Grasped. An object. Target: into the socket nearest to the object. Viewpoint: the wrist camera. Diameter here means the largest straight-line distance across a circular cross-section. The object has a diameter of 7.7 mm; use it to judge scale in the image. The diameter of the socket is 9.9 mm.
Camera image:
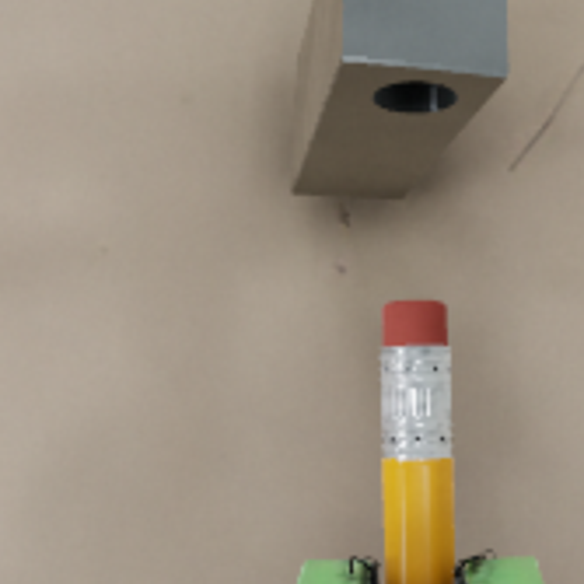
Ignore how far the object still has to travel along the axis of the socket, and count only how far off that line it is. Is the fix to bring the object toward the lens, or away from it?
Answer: Away from the lens, 3.1 mm.
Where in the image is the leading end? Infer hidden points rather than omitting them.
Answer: (414, 302)
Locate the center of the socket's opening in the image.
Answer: (414, 98)
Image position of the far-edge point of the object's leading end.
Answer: (414, 306)
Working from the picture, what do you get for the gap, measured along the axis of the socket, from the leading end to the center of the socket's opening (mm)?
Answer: 25.0 mm
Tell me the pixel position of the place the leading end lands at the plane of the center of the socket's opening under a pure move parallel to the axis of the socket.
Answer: (415, 87)
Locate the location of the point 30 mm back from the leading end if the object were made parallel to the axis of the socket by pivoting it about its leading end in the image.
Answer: (414, 581)
